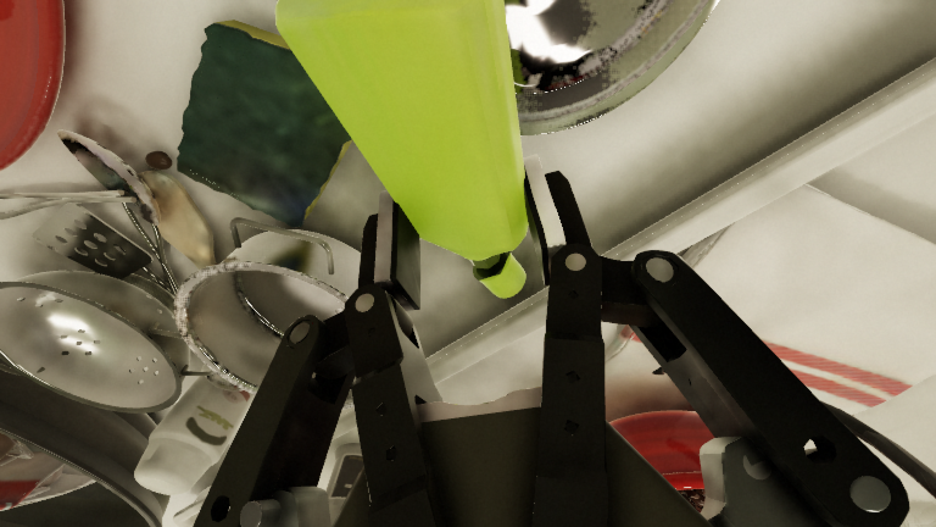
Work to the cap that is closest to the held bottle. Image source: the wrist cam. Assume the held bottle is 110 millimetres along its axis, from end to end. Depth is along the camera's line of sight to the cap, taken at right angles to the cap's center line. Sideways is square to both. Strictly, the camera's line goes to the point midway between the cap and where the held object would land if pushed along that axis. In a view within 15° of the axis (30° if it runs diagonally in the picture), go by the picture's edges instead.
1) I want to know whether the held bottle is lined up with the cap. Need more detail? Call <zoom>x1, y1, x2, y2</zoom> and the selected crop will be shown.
<zoom>390, 170, 530, 310</zoom>
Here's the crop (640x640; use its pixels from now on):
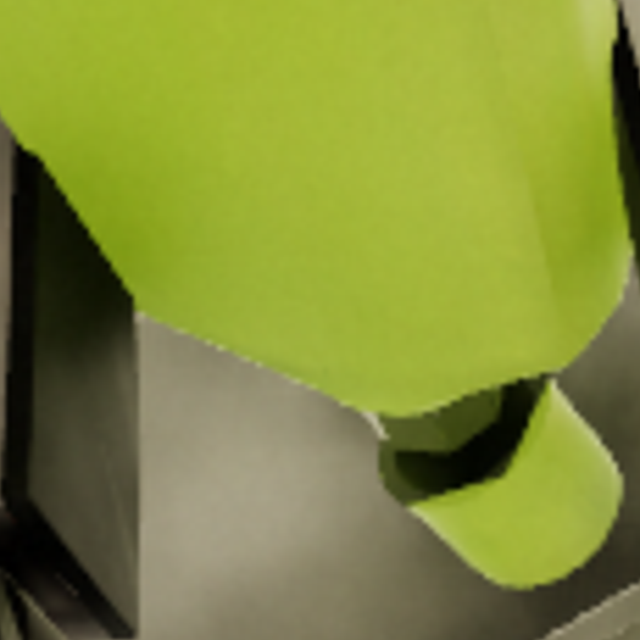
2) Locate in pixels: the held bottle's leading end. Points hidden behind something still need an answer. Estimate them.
[432, 385]
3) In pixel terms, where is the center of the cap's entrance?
[462, 424]
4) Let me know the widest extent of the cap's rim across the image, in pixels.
165 px
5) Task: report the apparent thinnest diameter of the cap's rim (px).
106 px
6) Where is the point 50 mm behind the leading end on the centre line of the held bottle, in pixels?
[309, 72]
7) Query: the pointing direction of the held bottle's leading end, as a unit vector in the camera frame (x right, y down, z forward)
[0.21, 0.41, 0.89]
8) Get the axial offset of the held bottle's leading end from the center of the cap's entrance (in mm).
6 mm
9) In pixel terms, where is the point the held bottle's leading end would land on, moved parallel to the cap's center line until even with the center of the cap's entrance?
[465, 420]
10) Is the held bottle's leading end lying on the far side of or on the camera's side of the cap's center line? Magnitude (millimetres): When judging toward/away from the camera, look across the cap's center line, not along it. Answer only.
0 mm
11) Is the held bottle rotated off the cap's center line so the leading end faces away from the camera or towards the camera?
away
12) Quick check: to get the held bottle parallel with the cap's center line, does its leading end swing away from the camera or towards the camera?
towards
